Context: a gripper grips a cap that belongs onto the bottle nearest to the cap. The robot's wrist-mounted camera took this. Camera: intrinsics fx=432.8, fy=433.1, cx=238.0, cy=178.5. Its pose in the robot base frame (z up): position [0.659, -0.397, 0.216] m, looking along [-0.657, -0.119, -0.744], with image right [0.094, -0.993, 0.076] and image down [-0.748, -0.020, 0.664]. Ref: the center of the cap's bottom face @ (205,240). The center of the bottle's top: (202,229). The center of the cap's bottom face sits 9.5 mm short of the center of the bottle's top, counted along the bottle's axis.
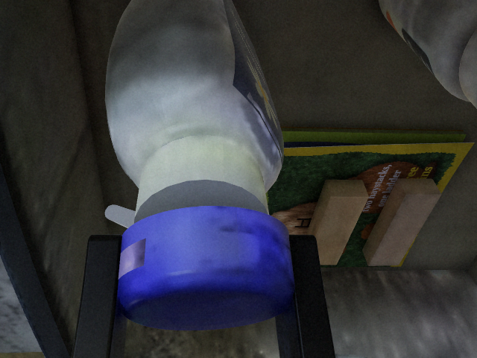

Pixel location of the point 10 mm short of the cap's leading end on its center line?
(206,281)

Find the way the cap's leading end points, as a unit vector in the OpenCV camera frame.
[-0.06, -0.86, 0.51]

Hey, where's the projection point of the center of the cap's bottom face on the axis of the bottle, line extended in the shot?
(203,258)

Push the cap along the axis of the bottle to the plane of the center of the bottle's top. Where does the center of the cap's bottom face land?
(205,212)

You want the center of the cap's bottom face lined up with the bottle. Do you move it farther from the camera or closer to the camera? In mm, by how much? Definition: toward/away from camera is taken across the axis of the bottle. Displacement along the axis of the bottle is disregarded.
7 mm farther

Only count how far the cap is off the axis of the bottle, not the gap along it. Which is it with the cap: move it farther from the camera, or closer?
Move it farther from the camera, 7 mm.

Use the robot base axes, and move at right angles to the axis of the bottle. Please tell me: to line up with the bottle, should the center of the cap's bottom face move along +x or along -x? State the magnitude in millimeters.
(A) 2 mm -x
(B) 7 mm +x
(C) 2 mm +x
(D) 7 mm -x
D

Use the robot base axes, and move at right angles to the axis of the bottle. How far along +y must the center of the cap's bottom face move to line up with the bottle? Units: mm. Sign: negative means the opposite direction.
0

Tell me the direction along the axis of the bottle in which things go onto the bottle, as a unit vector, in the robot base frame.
[0.00, 0.00, -1.00]

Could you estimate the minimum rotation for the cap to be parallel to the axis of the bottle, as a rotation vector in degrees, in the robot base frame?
[-1, 17, 0]

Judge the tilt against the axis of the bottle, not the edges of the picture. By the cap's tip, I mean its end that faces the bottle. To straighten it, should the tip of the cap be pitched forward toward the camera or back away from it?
The tip should be pitched back away from the camera.

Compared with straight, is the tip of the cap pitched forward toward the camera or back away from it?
The tip is pitched forward toward the camera.
